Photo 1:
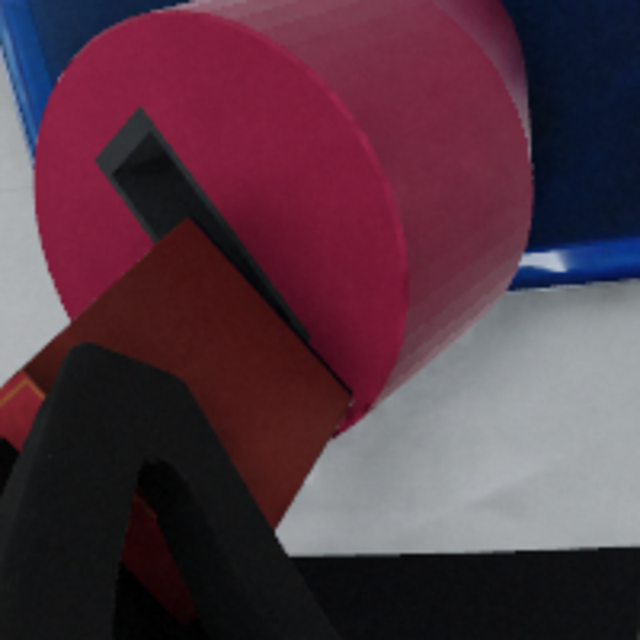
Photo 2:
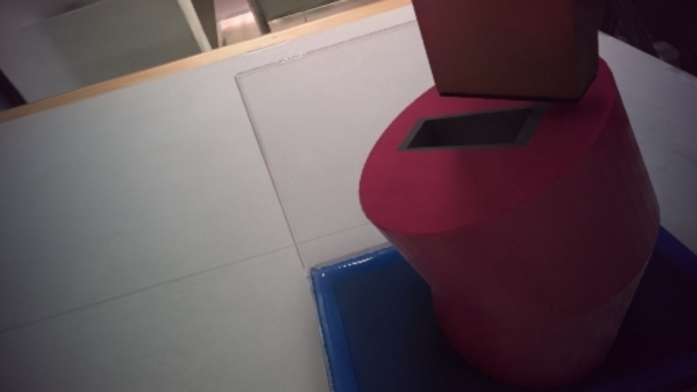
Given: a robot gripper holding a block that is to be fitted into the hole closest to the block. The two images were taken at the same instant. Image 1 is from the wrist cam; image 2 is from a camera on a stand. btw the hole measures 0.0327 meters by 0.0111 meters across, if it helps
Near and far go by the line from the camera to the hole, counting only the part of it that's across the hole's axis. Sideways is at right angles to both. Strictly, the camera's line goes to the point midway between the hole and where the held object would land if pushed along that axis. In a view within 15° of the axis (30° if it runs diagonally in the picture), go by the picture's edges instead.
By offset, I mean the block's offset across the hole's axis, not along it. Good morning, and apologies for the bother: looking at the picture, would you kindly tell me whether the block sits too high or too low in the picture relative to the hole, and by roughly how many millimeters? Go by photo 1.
Too low, by 12.7 mm

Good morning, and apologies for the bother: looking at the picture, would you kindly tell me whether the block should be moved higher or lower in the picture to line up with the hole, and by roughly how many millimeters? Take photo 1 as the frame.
Higher, by 12.7 mm

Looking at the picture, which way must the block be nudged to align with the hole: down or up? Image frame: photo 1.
Up

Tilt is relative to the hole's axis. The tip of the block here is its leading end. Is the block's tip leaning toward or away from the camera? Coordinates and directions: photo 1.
It's leaning away from the camera.

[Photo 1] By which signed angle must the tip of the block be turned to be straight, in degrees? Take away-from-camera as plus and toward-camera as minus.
-11°

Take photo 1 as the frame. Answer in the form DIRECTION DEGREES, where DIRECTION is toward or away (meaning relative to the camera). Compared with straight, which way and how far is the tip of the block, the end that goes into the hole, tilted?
away 11

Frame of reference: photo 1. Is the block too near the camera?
Yes

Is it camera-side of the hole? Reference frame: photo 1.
Yes.

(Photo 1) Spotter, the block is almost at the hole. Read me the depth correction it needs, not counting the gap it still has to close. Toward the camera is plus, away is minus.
-7.4 mm

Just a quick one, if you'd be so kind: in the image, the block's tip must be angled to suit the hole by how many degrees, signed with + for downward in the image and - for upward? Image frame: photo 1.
+10°

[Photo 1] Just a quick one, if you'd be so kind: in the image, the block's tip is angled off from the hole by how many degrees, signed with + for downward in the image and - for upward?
-10°

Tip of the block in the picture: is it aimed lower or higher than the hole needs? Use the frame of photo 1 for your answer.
higher
